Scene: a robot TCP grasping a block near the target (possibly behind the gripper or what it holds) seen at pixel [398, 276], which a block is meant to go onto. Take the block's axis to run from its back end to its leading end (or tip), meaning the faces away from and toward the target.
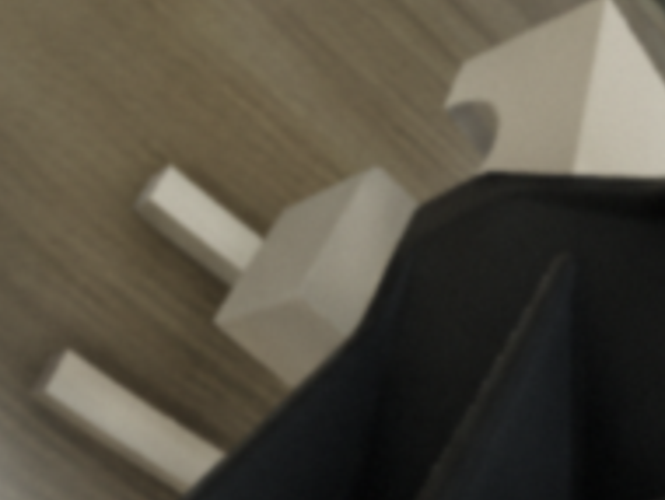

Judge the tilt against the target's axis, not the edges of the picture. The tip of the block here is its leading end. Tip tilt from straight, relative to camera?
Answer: 12.4° toward the camera.

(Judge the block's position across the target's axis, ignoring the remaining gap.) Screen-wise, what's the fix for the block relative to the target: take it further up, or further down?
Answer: Take it further down on the screen.

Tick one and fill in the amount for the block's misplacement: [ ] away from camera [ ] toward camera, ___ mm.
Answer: Toward camera, 2.3 mm

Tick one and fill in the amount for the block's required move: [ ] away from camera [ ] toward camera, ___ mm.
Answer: Away from camera, 2.3 mm

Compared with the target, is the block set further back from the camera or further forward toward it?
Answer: Further forward
